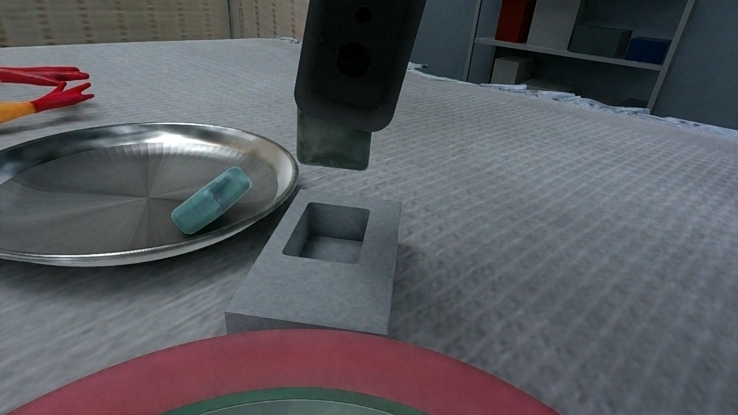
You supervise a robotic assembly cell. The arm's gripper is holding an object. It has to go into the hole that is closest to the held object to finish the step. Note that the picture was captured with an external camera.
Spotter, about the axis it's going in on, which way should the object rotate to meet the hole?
Clockwise
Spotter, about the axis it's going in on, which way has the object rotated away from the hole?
Counterclockwise
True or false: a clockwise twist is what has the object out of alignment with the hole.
False
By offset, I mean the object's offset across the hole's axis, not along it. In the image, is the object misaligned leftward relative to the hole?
No
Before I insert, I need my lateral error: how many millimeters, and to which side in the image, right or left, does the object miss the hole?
1 mm, right
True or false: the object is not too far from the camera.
True
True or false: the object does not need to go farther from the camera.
False
